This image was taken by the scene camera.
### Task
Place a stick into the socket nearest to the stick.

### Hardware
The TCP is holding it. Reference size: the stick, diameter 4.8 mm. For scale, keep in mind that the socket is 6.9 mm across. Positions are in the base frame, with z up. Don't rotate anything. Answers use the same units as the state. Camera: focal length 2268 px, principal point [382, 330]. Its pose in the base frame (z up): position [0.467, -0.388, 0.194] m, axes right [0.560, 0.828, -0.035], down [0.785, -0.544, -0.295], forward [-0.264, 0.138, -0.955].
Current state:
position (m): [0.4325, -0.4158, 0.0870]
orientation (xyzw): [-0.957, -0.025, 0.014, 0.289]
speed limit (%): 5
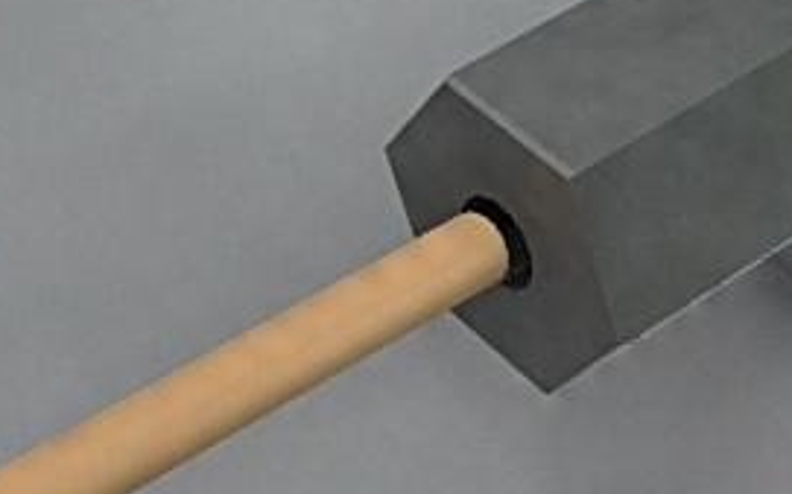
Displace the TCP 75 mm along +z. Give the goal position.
[0.4325, -0.4158, 0.1620]
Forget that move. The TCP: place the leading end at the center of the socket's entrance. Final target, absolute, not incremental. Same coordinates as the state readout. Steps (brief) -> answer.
Now at [0.4325, -0.4158, 0.0870]
Move by [-0.0006, 0.0014, -0.0034]
x: 0.4325 - 0.0006 = 0.4319
y: -0.4158 + 0.0014 = -0.4144
z: 0.0870 - 0.0034 = 0.0836
Answer: [0.4319, -0.4144, 0.0836]
